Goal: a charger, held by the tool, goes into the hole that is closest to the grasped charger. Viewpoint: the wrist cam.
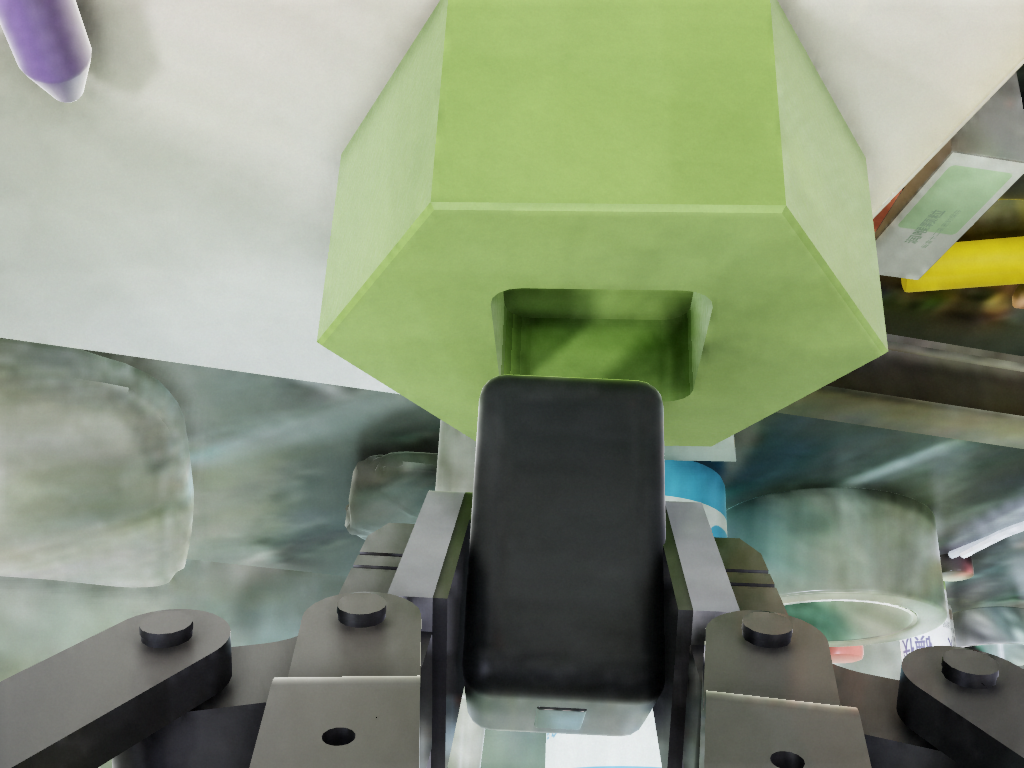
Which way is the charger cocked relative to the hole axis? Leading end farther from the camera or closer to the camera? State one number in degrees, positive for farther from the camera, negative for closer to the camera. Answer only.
1
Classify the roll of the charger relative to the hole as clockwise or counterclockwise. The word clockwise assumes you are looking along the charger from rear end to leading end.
Clockwise
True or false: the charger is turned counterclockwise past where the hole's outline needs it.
False
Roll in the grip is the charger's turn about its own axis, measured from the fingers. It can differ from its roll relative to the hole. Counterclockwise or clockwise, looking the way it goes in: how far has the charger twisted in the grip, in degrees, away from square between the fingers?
clockwise, 2 degrees
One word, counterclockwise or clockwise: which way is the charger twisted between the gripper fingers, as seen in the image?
clockwise
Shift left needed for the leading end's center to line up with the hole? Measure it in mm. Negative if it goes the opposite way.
-4.3
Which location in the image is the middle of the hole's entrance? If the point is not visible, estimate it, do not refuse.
(598,350)
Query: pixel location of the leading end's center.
(567,415)
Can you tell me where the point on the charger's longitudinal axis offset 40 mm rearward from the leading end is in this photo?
(559,704)
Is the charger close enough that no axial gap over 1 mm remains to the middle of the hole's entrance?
No
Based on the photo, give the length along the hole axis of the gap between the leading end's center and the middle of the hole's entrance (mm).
10.5 mm
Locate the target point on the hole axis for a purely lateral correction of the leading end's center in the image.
(597,416)
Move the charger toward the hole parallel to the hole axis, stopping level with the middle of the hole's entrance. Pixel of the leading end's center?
(568,349)
